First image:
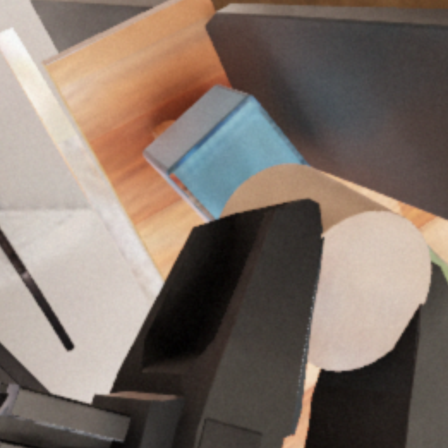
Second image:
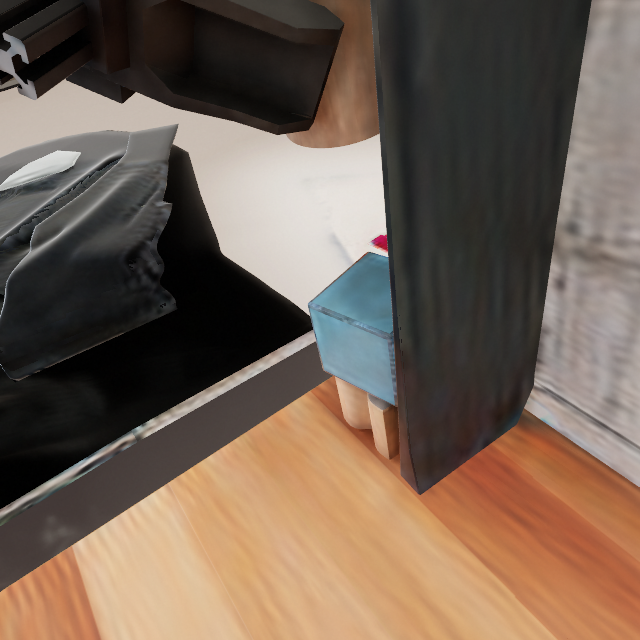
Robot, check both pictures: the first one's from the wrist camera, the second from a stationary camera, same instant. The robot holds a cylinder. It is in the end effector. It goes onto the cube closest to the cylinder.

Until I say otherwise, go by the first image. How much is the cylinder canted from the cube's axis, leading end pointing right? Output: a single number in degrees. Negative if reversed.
-4
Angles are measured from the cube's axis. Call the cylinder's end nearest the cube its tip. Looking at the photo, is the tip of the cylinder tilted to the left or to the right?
To the left.
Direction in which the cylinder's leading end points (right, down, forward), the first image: [-0.49, -0.30, 0.82]
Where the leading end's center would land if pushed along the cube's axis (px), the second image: x=365, y=271
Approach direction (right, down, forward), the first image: [-0.42, -0.23, 0.88]
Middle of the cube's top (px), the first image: x=245, y=174
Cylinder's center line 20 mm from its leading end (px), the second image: x=326, y=27
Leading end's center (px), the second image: x=344, y=116
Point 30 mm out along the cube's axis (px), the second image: x=366, y=193
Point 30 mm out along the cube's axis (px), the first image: x=292, y=202
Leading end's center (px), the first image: x=281, y=233
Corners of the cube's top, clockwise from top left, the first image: x=164, y=173, x=251, y=92, x=319, y=175, x=239, y=253
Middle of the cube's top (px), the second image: x=378, y=288
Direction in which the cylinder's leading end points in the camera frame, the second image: [0.23, 0.68, 0.70]
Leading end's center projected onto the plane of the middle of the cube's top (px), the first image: x=210, y=182
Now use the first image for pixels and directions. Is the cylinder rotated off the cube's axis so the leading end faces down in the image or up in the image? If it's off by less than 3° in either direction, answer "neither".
Up
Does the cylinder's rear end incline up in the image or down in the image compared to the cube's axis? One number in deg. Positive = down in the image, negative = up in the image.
4
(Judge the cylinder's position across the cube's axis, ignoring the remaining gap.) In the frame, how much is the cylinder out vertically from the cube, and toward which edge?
1.2 mm, toward the bottom edge
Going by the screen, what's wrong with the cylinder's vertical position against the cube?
It's low
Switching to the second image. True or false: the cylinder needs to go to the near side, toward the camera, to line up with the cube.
True
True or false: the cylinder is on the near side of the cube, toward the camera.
False
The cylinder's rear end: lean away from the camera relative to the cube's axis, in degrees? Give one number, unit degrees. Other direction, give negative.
-5
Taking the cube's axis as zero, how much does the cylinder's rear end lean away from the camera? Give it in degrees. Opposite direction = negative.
-5
